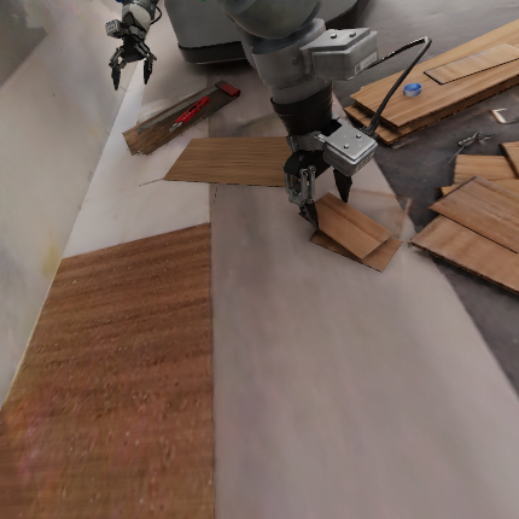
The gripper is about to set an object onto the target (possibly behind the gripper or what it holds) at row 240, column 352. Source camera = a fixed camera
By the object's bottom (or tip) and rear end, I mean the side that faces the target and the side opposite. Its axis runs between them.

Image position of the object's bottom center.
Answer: (343, 223)

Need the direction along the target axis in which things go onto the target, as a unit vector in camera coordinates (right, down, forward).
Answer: [0.29, 0.63, 0.72]

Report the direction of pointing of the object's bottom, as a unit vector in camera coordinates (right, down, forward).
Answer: [0.16, 0.52, 0.84]

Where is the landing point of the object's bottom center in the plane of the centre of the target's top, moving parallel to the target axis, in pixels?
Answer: (344, 231)

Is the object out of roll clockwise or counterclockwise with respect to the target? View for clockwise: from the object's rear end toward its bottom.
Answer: clockwise

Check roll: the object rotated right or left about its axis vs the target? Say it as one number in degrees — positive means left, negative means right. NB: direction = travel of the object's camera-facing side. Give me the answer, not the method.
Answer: 9

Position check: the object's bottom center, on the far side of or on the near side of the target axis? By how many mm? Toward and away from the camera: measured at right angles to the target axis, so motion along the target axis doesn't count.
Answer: Hard to tell from this view: somewhere between 14.0 mm to the far side and 24.0 mm to the far side. I'd look again from closer, or from another side.

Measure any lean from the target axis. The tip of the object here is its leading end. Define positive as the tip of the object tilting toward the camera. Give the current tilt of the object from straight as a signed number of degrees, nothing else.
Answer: -7

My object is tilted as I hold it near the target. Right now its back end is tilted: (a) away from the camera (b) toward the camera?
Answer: b
